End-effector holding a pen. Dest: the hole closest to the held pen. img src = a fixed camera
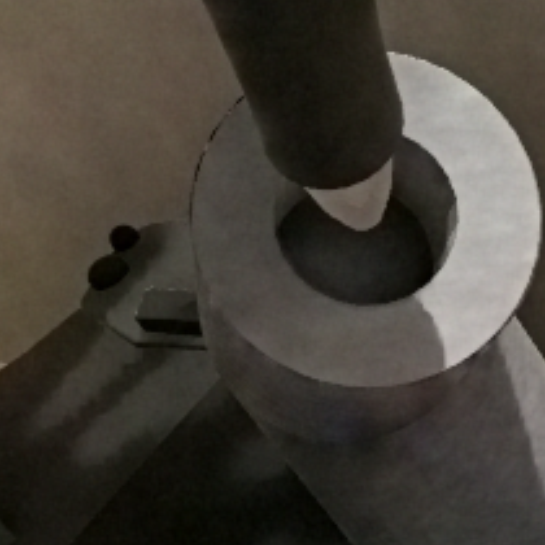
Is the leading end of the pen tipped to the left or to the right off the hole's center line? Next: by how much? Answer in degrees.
Right, 14°

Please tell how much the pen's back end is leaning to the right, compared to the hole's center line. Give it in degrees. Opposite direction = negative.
-14

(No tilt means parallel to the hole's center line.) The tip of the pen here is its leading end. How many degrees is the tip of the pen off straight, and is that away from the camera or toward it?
4°, toward the camera

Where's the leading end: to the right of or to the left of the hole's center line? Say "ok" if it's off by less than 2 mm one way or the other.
ok
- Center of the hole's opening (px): [365, 215]
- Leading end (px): [362, 211]
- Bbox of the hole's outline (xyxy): [272, 126, 458, 305]
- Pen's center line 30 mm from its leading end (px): [304, 51]
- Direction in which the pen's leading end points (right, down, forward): [0.23, 0.35, 0.91]
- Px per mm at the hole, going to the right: 11.2
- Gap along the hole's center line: 2.3 mm
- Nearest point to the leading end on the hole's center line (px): [367, 208]
